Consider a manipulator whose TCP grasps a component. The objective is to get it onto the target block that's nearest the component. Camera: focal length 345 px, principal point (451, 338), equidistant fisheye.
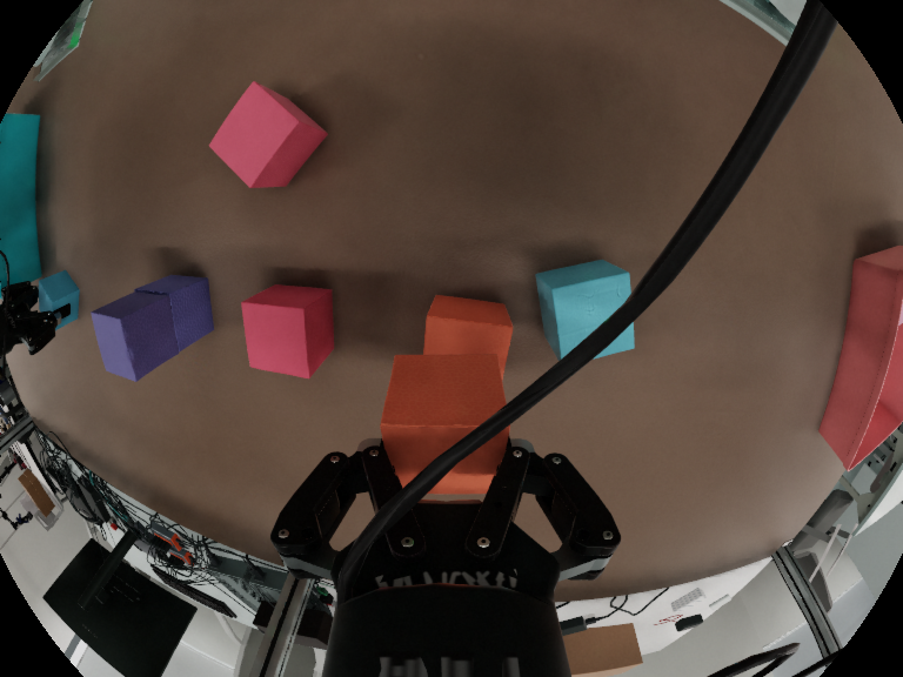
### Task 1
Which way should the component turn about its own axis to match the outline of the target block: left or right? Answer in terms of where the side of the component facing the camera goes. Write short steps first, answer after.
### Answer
Across its leading end, its midline runs from (398, 391) to (494, 391)
Matched to the target block, that would run from (398, 387) to (494, 394)
So it's rolled about 6° left
So: Right
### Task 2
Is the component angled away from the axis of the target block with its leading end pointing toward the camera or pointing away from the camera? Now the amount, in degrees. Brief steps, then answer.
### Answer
Leading end at (446, 391)
30 mm back along its center line: (446, 426)
If it were straight, that would be at (443, 419)
The difference has a component of 7.1 px away from the camera
At about 1.4 px/mm, that's 7.1 / 1.4 = 5.1 mm
Its tail end leans asin(5.1 / 30) = 10° that way, so its leading end points toward the camera
So: Toward, 10°
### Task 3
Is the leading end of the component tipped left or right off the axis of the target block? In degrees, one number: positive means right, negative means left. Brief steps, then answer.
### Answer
Leading end at (446, 391)
30 mm back along its center line: (446, 426)
If it were straight, that would be at (443, 419)
The difference has a component of 3.8 px right
At about 1.77 px/mm, that's 3.8 / 1.77 = 2.1 mm
Its tail end leans asin(2.1 / 30) = 4° that way, so its leading end points left
So: -4
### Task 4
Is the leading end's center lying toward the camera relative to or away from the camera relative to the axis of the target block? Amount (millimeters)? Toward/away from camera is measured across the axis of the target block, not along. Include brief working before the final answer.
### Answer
Leading end at (446, 391), target block at (464, 362)
Gap along the axis ≈ 32.8 mm
Pushed straight on, it lands at (449, 367)
Its miss has a component of 6.2 px away from the camera
Scale that way ≈ 1.24 px/mm
Offset = 6.2 / 1.24 = 5.0 mm
So: Away, 5.0 mm
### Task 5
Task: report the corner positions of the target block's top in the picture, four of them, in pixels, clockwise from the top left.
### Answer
(426, 315), (514, 326), (498, 404), (419, 394)
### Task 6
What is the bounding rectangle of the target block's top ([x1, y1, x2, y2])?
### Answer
[419, 315, 514, 404]
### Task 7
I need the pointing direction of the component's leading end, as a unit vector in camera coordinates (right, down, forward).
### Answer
[-0.01, -0.54, 0.84]
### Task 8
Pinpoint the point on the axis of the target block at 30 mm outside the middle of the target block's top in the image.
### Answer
(463, 383)
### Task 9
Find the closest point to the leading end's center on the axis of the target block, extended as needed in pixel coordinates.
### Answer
(463, 386)
